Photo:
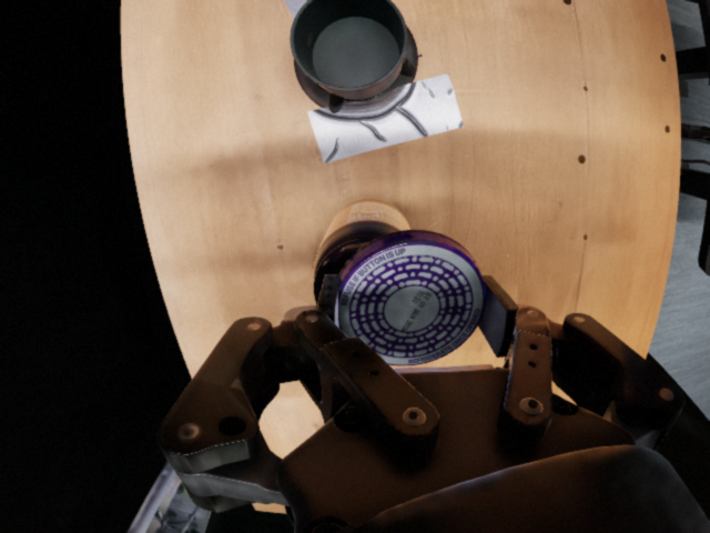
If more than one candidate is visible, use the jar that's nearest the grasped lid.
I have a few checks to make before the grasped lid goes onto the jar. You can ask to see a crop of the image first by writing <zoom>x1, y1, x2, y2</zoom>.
<zoom>310, 160, 600, 450</zoom>
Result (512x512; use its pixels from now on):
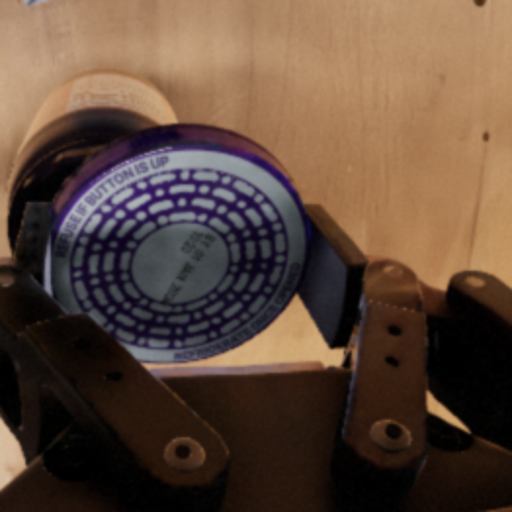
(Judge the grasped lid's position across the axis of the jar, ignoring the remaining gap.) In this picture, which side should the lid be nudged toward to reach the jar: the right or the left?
It should be nudged toward the left.
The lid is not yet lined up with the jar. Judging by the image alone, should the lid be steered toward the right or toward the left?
Toward the left
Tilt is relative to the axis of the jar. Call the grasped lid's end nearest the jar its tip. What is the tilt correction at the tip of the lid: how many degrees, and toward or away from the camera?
9° away from the camera
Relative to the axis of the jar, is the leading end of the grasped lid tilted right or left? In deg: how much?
2° left
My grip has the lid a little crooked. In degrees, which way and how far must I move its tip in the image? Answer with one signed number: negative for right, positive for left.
-2°
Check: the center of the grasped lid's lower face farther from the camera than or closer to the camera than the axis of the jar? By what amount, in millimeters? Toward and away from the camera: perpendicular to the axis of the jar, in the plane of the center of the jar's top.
13.8 mm closer
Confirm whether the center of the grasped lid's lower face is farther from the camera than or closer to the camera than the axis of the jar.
Closer
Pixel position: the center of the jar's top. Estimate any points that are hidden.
(101, 242)
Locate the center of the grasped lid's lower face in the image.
(176, 245)
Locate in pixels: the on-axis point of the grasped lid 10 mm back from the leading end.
(181, 269)
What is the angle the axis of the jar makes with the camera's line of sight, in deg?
25
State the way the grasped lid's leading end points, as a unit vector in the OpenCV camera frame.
[-0.01, -0.48, 0.88]
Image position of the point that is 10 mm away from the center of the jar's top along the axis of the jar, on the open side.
(101, 257)
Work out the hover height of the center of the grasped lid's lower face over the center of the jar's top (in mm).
34.8
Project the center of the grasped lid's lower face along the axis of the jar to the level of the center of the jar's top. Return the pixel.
(165, 196)
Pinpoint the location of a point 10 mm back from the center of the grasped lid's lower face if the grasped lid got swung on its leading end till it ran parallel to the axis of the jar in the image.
(179, 263)
